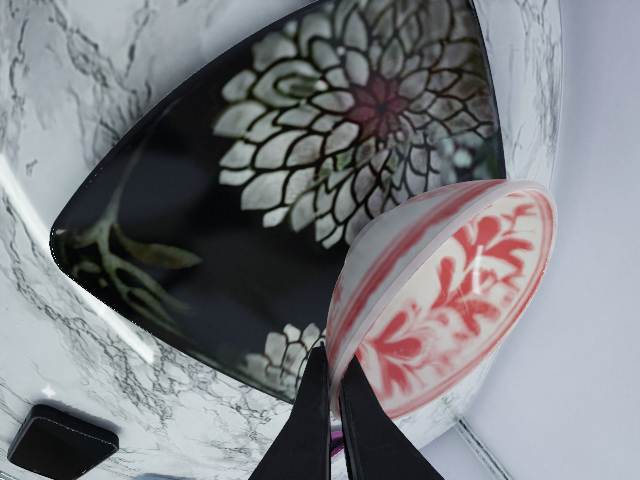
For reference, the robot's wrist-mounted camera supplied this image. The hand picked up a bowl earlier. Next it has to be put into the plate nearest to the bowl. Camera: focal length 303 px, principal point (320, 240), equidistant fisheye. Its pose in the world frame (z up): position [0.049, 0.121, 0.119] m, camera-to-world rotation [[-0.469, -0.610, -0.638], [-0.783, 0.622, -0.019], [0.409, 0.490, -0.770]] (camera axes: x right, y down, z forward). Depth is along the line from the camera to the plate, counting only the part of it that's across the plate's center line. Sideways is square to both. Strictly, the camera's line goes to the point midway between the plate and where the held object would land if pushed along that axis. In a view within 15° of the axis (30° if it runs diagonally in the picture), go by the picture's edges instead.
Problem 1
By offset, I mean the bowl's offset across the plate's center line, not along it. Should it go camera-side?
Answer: Yes.

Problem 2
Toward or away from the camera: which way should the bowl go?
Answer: Toward the camera

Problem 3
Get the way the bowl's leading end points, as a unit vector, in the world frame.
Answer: [-0.01, 0.01, -1.00]

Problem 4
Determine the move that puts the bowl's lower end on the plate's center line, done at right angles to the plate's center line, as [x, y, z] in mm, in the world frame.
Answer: [14.3, 5.0, 0.0]

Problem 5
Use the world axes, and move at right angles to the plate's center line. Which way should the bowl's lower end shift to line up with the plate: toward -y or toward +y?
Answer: +y
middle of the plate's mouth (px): (368, 242)
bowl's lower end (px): (387, 254)
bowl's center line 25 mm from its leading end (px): (419, 283)
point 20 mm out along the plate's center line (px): (394, 266)
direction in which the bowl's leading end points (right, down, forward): [-0.42, -0.48, 0.77]

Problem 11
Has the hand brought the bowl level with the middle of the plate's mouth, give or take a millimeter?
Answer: yes
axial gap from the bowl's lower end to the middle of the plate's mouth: 0.5 mm
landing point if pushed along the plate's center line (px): (387, 253)
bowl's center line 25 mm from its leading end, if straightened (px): (419, 284)
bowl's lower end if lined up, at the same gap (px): (369, 242)
